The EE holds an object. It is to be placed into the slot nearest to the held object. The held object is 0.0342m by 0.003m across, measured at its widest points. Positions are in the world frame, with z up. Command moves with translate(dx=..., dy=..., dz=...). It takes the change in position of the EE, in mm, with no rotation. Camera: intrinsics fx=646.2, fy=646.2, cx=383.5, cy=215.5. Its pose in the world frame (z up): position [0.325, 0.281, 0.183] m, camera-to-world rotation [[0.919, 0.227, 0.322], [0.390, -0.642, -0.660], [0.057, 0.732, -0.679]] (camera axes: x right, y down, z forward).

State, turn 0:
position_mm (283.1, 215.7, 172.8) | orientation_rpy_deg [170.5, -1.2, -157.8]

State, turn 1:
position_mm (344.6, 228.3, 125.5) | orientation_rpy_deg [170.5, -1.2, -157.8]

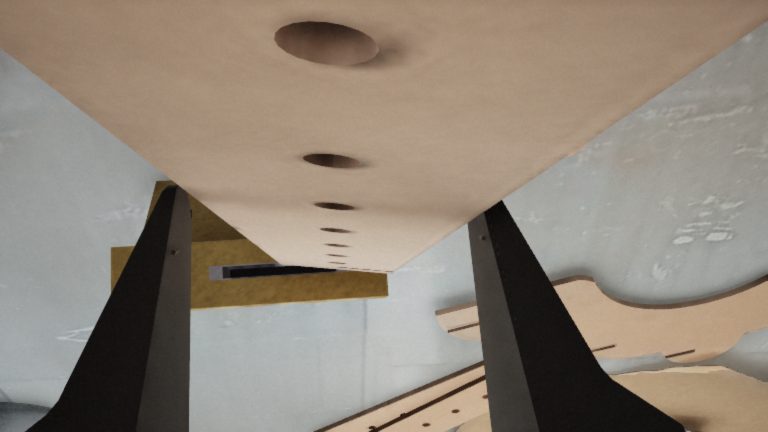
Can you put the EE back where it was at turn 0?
translate(dx=-61.5, dy=-12.6, dz=47.3)

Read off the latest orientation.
[170.5, -1.2, -157.8]

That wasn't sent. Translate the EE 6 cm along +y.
translate(dx=0.0, dy=60.0, dz=0.0)

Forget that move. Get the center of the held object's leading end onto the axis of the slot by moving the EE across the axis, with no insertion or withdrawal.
translate(dx=-16.3, dy=-7.1, dz=0.6)
